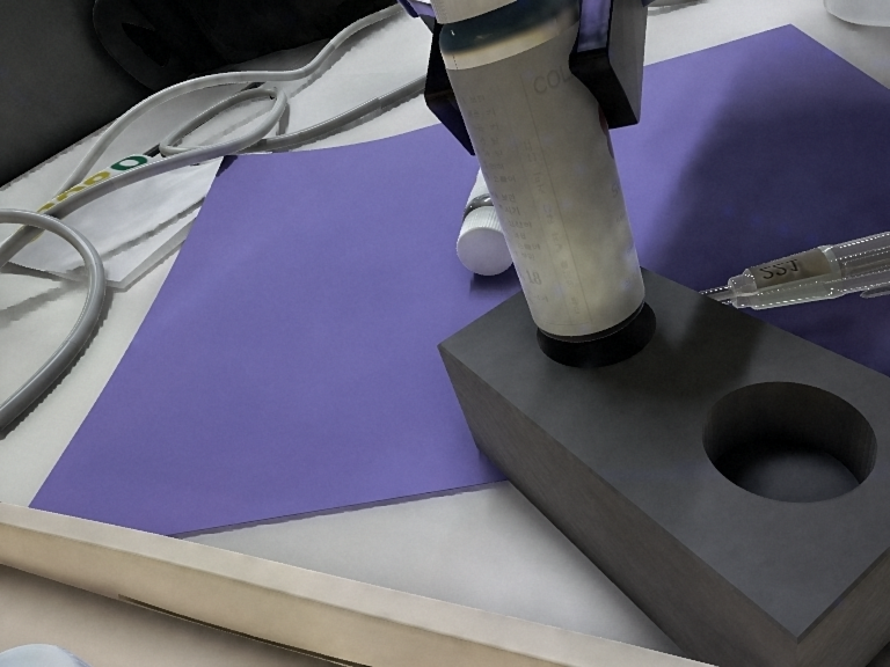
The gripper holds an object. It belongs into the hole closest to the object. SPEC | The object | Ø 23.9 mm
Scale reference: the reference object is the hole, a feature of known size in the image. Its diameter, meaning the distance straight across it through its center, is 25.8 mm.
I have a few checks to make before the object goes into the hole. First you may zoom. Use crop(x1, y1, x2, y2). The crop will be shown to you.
crop(300, 0, 850, 550)
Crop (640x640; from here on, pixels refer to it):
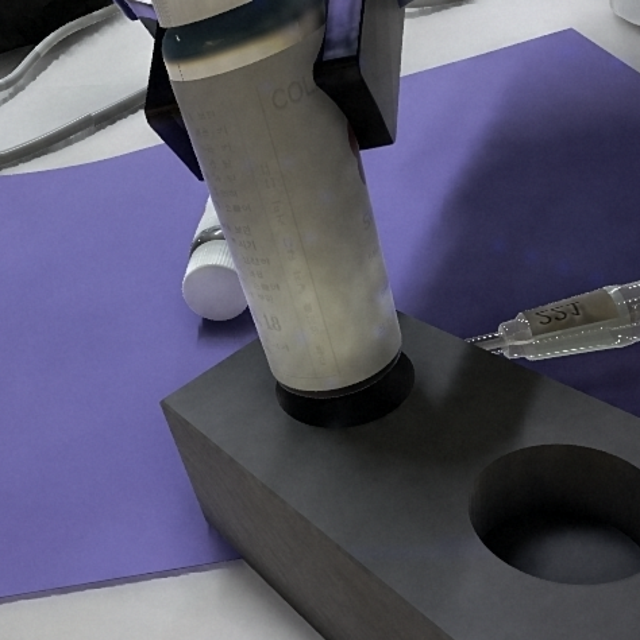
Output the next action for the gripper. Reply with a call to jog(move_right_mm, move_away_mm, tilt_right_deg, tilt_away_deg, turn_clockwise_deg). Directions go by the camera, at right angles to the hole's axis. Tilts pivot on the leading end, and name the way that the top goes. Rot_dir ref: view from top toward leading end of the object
jog(0.4, 0.4, 4, -4, 0)
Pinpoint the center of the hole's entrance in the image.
(343, 380)
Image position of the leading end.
(337, 362)
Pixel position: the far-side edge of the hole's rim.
(335, 339)
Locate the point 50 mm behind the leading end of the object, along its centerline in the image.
(260, 96)
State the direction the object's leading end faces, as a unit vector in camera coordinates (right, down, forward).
[0.35, 0.77, 0.53]
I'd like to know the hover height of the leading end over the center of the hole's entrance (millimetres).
4.9 mm
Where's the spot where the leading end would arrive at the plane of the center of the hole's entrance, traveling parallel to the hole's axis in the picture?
(341, 381)
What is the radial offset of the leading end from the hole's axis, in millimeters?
0.5 mm
